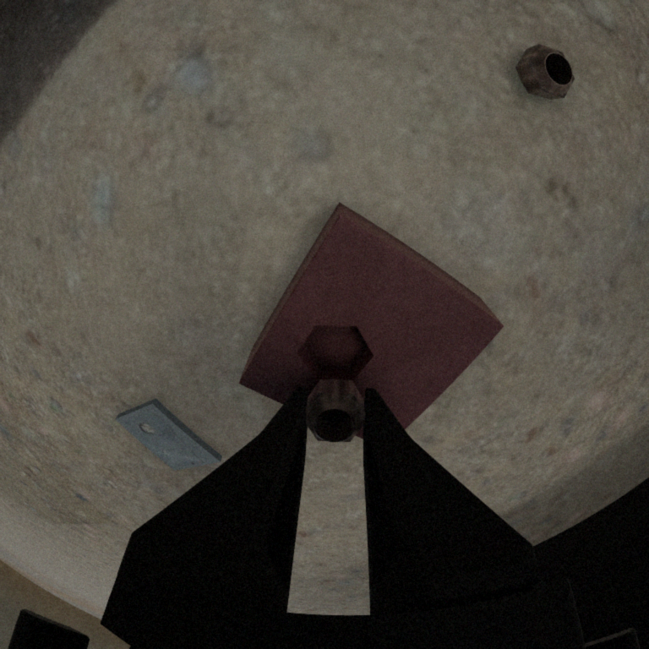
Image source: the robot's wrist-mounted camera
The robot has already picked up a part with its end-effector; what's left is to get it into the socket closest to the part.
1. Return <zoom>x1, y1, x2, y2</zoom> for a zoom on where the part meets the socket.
<zoom>250, 300, 410, 460</zoom>
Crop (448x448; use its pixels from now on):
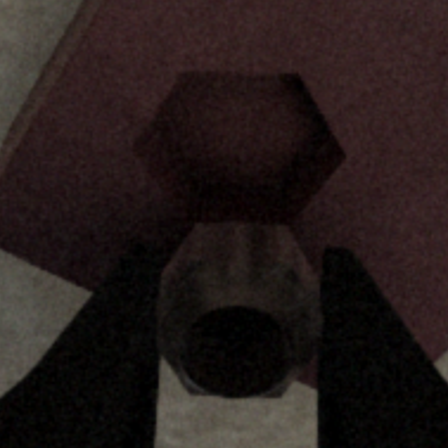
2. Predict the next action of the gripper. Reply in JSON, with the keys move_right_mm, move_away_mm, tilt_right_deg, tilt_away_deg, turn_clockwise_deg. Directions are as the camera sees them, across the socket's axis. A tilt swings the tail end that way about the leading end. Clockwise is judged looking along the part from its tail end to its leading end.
{"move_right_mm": -0.1, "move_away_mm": -14.9, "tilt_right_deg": 0, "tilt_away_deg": 12, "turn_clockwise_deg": 0}
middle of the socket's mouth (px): (239, 152)
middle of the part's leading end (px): (239, 285)
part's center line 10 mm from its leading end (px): (237, 327)
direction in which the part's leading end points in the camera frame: [0.04, -0.29, 0.96]
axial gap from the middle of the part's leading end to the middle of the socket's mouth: 8.4 mm
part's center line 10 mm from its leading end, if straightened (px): (238, 341)
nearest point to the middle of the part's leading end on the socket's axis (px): (238, 193)
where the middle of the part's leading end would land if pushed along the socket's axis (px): (239, 243)
